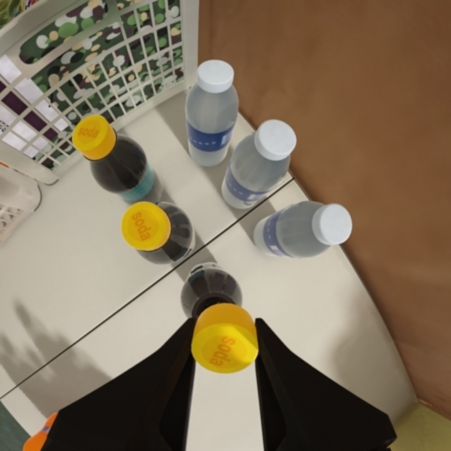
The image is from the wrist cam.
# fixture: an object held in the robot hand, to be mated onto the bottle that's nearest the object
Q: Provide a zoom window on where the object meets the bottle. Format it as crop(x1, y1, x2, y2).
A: crop(170, 270, 290, 390)
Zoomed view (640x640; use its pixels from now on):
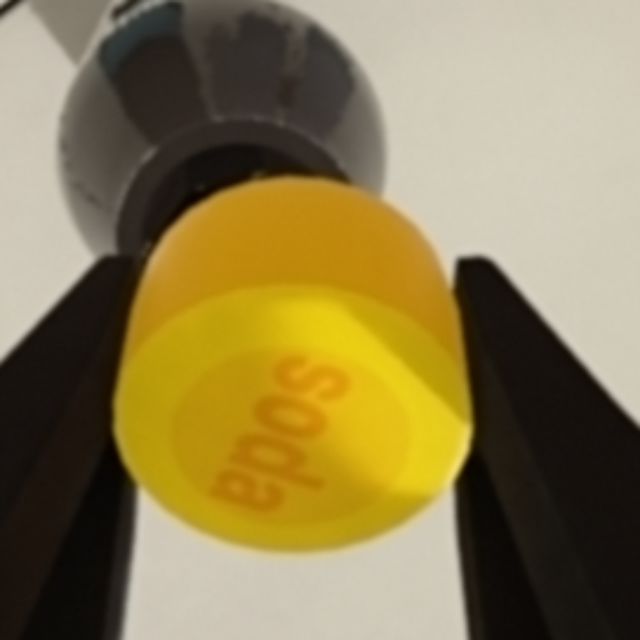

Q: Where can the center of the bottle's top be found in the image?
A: (248, 276)

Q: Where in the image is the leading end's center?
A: (295, 311)

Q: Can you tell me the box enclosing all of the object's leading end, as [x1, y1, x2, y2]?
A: [141, 177, 450, 429]

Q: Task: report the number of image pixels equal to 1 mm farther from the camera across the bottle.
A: 8.6

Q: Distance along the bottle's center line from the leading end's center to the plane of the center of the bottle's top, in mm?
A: 24 mm

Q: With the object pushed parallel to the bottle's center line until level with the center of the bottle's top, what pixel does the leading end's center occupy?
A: (272, 239)

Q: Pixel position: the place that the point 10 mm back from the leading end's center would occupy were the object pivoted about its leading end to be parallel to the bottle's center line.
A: (308, 351)

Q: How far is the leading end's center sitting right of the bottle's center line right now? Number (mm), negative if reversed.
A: 4

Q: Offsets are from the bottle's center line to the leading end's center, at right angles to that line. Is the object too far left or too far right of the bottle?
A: right

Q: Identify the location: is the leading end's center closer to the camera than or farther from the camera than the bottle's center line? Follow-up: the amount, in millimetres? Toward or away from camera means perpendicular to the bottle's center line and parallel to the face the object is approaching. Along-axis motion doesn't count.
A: 3 mm closer

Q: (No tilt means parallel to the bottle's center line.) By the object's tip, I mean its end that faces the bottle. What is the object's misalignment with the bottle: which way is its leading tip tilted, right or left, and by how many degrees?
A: Right, 9 degrees

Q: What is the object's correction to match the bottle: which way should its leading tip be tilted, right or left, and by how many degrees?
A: Left, 9 degrees

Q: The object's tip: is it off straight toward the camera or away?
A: Toward, by 12°.

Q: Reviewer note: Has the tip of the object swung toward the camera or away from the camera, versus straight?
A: The tip has swung 12° toward the camera.
